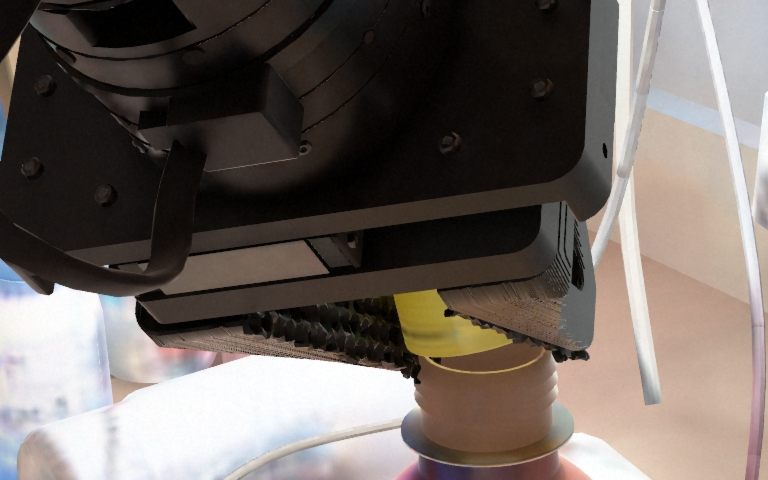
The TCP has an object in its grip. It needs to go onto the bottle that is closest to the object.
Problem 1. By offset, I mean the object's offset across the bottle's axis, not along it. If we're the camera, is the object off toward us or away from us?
toward us
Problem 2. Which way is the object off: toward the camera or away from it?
Toward the camera, 3.4 mm.
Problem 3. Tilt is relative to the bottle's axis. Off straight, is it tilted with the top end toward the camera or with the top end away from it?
Top away
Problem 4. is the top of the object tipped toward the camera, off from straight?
no
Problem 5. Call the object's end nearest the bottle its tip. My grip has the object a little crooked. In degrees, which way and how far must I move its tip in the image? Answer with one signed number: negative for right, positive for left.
12.5°
